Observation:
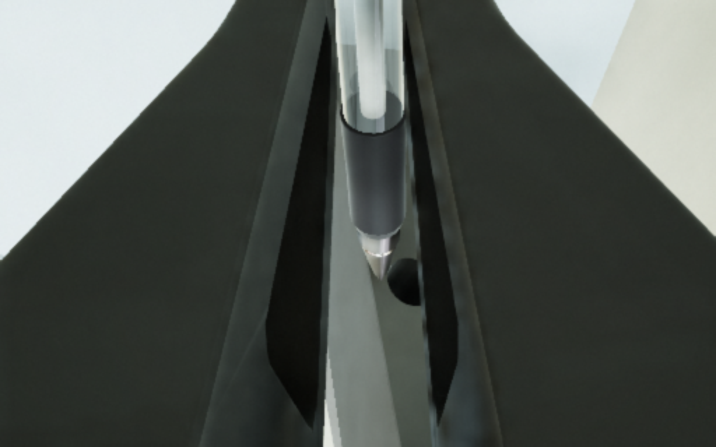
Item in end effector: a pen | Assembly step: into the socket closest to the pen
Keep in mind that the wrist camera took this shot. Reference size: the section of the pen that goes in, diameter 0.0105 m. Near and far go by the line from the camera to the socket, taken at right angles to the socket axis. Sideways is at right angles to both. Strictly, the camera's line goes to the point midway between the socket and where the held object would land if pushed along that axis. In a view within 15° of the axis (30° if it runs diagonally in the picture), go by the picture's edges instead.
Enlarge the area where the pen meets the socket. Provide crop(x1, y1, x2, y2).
crop(230, 90, 490, 350)
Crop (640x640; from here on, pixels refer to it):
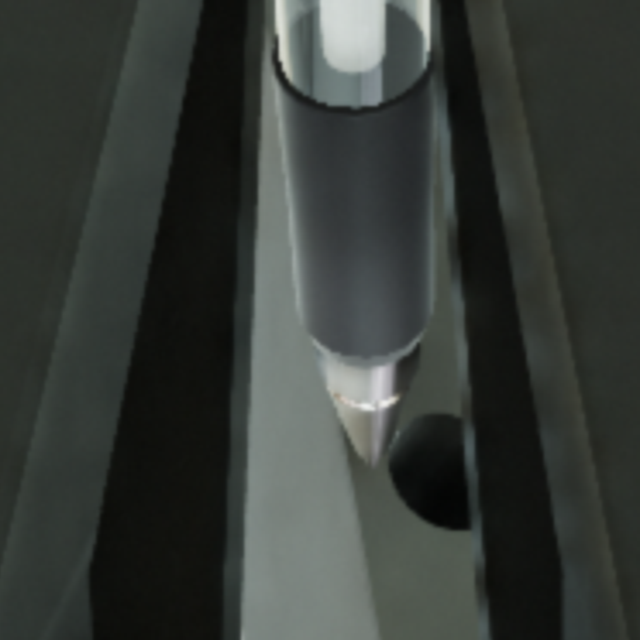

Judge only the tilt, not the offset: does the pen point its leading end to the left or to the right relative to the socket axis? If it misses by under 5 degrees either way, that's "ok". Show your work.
Leading end at (372, 464)
50 mm back along its center line: (355, 84)
If it were straight, that would be at (629, 144)
The difference has a component of 245.6 px to the left
At about 15.05 px/mm, that's 245.6 / 15.05 = 16.3 mm
Its back end leans asin(16.3 / 50) = 19° that way, so its leading end points to the right
So: Right

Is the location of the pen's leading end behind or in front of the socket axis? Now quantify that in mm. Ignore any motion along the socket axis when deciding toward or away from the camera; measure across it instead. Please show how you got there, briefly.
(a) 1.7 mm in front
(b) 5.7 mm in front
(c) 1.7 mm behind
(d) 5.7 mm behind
Leading end at (372, 464), socket at (449, 470)
Gap along the axis ≈ 1.4 mm
Pushed straight in, it lands at (367, 471)
Its miss has a component of 52.8 px toward the viewer
Scale that way ≈ 9.31 px/mm
Offset = 52.8 / 9.31 = 5.7 mm
So: b
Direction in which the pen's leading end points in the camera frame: [0.05, 0.56, 0.82]
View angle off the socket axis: 34 degrees
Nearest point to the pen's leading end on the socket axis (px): (455, 464)
